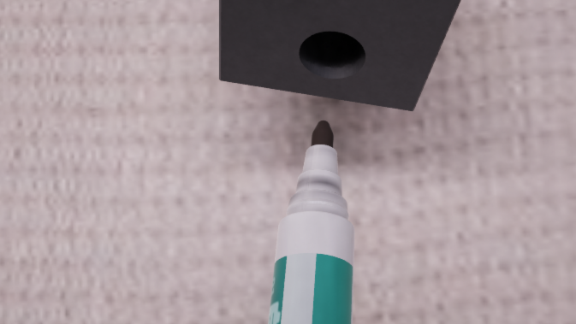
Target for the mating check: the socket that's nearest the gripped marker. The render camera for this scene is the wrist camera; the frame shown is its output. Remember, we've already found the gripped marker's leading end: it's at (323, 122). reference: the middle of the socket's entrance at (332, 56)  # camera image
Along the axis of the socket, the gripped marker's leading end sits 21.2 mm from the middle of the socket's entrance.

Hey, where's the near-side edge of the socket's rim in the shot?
(334, 31)
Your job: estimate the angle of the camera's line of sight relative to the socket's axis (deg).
46 deg
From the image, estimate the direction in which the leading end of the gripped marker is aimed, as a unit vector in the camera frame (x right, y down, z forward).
[0.06, -0.86, 0.51]
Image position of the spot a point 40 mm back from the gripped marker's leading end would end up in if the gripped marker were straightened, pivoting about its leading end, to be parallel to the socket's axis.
(305, 285)
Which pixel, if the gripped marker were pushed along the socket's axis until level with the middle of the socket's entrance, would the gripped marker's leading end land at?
(331, 54)
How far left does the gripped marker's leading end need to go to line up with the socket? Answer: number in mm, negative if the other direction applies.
-0.3
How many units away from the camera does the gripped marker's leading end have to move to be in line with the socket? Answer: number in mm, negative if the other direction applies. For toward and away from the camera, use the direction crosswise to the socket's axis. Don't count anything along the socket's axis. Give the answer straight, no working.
0.6
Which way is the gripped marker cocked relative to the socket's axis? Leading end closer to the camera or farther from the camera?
closer
